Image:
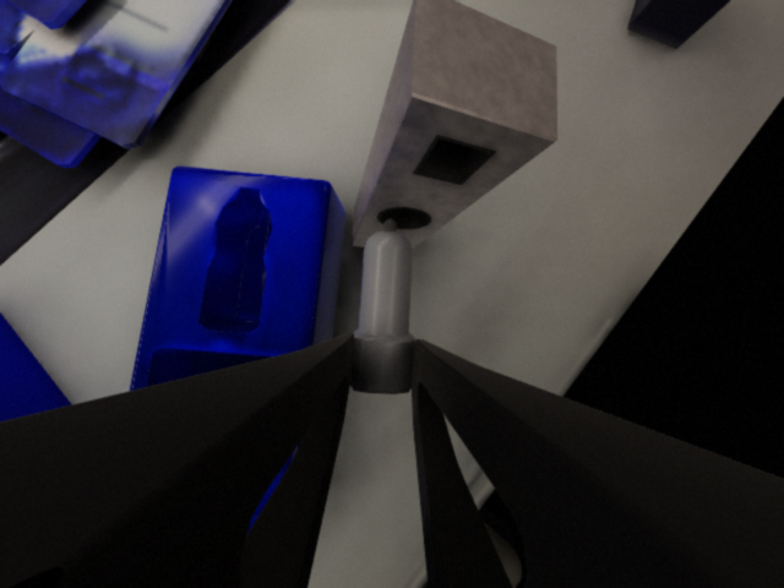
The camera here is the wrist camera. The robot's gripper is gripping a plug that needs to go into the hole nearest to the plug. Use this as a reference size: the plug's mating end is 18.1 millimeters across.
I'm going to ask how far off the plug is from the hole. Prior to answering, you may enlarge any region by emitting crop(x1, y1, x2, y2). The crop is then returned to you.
crop(200, 130, 470, 400)
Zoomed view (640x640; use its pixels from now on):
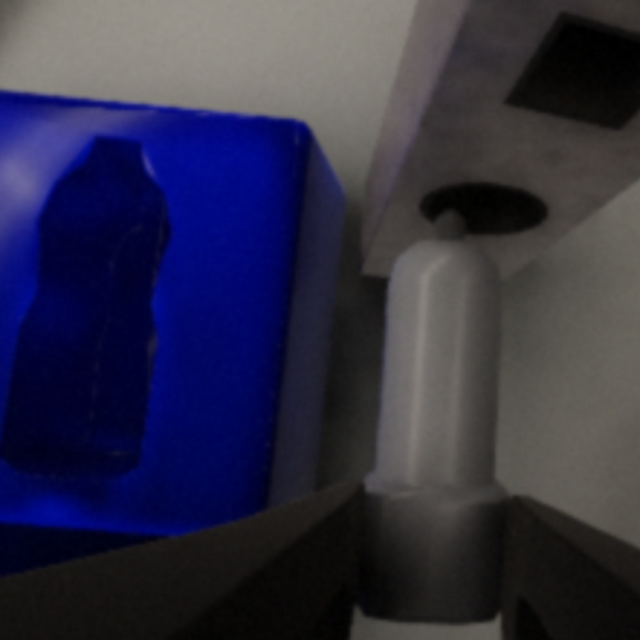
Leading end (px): [451, 211]
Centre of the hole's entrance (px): [483, 212]
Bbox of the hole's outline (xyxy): [428, 186, 539, 232]
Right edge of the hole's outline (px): [539, 215]
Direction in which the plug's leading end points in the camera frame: [0.06, -1.00, 0.02]
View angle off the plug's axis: 72°
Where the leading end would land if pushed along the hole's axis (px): [452, 190]
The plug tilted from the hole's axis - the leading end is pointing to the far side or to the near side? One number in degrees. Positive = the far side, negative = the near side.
-5
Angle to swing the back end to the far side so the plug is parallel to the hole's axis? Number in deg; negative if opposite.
-5
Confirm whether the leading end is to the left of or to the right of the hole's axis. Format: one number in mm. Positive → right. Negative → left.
-5.3
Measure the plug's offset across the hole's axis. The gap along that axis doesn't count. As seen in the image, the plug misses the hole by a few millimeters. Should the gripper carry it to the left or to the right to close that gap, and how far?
To the right, 5.3 mm
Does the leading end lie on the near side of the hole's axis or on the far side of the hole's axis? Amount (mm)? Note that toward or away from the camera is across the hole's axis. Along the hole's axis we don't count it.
Near side, 7.5 mm
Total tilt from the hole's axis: 5°
